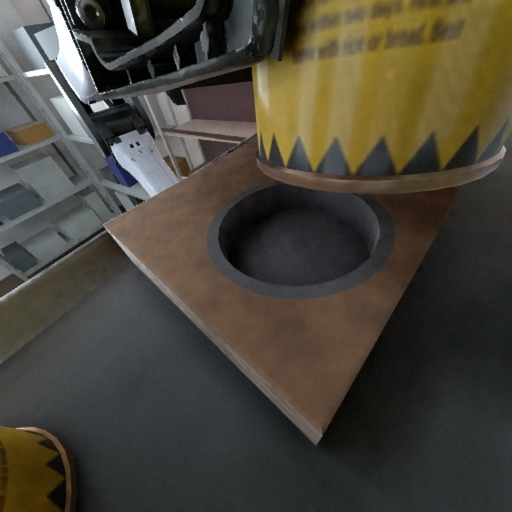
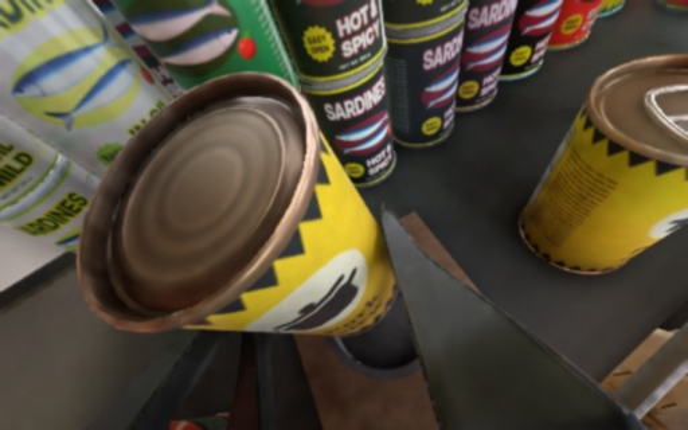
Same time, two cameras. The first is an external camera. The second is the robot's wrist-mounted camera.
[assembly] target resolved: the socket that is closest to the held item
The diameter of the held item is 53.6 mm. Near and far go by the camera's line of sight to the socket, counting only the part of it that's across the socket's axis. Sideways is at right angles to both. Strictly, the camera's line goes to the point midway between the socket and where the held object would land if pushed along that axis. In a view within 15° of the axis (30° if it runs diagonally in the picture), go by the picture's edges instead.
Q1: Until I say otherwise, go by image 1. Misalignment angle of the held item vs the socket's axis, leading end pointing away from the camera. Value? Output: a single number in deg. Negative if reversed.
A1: -9
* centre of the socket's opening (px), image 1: (293, 222)
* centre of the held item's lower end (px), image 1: (358, 154)
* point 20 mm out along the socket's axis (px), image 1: (291, 168)
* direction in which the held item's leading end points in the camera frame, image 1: [0.10, 0.79, 0.60]
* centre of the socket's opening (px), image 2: (380, 306)
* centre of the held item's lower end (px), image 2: (342, 274)
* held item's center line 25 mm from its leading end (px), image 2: (319, 260)
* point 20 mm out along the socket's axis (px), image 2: (375, 295)
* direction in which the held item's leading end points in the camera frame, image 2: [0.33, 0.40, 0.85]
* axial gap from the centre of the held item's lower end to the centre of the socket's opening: 23 mm
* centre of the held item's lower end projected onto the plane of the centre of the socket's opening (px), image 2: (352, 289)
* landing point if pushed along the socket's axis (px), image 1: (346, 223)

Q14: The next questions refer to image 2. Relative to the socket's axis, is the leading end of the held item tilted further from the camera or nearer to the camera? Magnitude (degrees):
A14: further, 4 degrees
